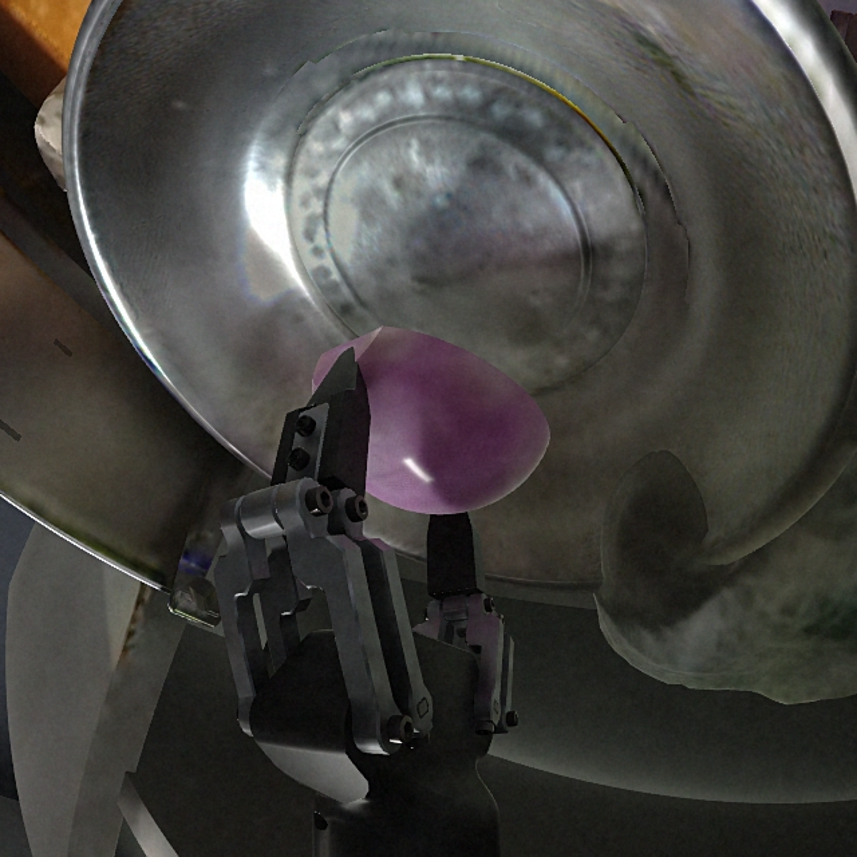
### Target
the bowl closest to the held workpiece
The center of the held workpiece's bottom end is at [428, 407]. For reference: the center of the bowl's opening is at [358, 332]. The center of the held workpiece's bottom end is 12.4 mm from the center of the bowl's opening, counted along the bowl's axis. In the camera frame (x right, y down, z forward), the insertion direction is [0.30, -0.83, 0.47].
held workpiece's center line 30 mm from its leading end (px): [392, 475]
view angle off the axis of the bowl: 54°
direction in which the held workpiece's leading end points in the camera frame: [0.42, -0.82, 0.39]
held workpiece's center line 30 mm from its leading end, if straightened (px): [402, 477]
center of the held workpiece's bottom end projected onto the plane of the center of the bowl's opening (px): [438, 382]

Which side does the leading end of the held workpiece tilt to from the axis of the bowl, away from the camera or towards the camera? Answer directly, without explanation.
towards

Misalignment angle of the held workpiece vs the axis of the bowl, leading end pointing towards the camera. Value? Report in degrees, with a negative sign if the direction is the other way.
6

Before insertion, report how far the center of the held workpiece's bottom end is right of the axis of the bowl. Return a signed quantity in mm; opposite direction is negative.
35.8

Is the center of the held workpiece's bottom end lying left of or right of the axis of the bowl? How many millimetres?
right, 35.8 mm

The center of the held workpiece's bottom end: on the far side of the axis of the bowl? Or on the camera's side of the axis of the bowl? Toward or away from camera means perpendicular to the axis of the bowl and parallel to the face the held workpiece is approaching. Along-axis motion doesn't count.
far side

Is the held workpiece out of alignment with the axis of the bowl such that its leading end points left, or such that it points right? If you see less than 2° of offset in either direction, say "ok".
right
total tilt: 8°
